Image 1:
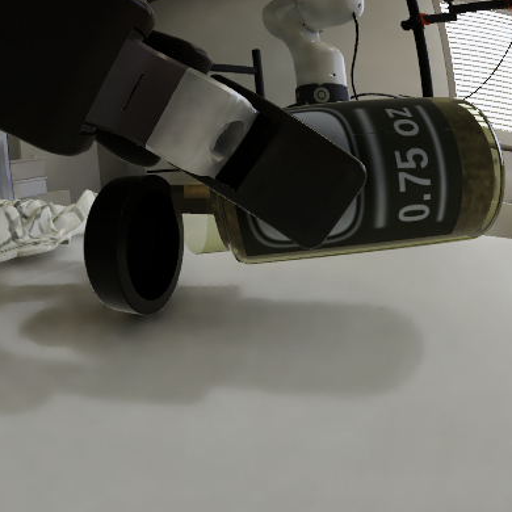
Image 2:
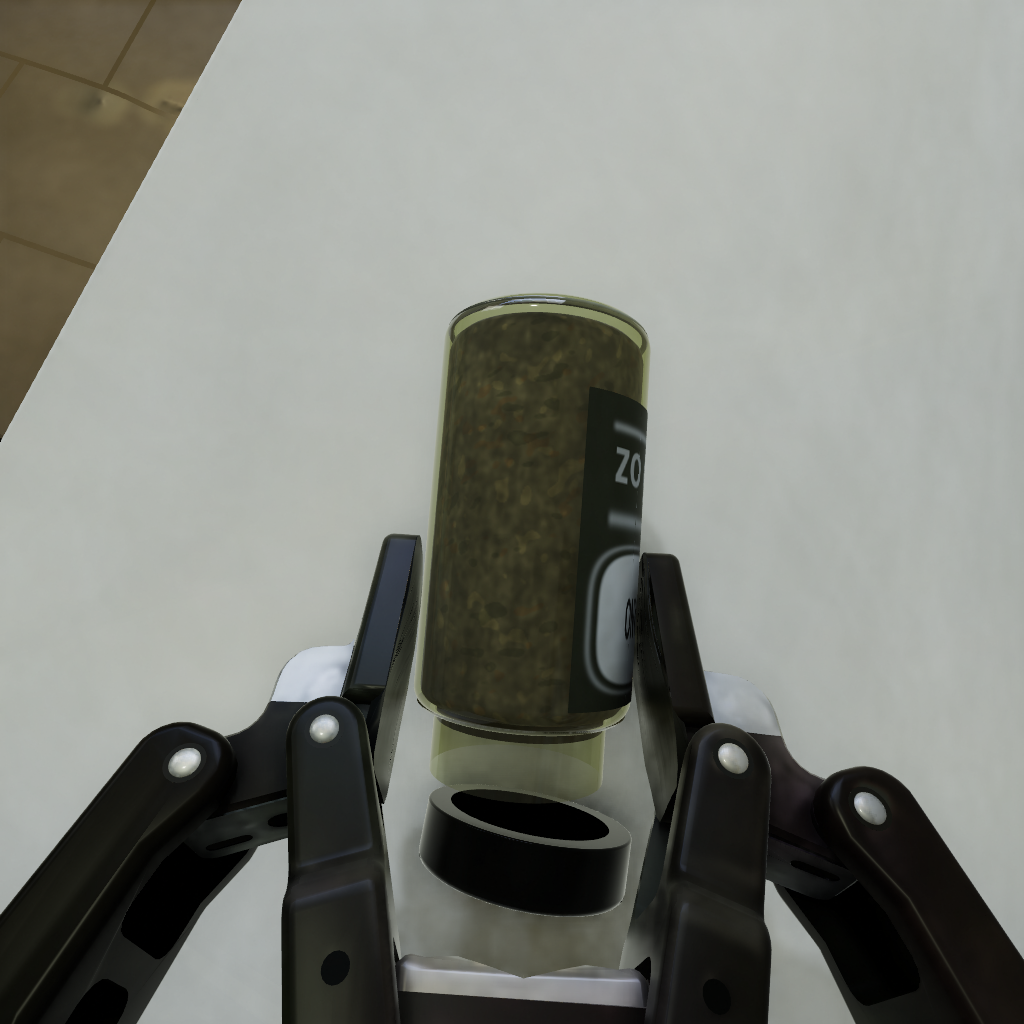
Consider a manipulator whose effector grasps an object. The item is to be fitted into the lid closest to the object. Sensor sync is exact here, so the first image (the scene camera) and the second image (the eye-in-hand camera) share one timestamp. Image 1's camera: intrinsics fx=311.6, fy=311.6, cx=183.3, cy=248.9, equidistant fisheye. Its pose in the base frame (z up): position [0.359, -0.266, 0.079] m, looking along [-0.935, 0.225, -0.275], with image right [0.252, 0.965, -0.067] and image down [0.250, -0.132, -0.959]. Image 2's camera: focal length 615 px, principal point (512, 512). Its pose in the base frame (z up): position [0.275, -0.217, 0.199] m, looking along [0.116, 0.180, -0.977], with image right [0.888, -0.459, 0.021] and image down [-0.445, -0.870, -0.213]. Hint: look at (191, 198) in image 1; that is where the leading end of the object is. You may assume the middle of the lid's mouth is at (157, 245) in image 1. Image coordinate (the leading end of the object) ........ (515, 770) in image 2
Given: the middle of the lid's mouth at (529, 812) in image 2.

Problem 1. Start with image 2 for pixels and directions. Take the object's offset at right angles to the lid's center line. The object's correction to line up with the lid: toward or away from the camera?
Away
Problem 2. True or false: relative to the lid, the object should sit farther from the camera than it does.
True
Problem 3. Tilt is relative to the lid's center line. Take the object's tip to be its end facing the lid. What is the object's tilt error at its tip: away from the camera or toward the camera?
The tip is off by 8.0° away from the camera.
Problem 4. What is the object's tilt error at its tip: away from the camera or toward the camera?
The tip is off by 8.0° away from the camera.
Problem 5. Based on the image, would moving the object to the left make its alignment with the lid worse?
Yes
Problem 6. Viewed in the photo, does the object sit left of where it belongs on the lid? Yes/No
Yes
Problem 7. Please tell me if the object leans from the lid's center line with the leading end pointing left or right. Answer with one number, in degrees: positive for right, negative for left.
5.4
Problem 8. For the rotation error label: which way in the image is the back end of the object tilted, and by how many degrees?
Left, 5.4°
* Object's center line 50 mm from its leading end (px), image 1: (355, 176)
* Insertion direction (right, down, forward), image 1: [-0.92, -0.05, 0.39]
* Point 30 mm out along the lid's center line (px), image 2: (551, 673)
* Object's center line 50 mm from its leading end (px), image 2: (533, 522)
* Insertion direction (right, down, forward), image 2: [-0.18, 0.96, -0.22]
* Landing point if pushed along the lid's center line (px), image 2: (506, 825)
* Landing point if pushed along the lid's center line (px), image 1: (161, 198)
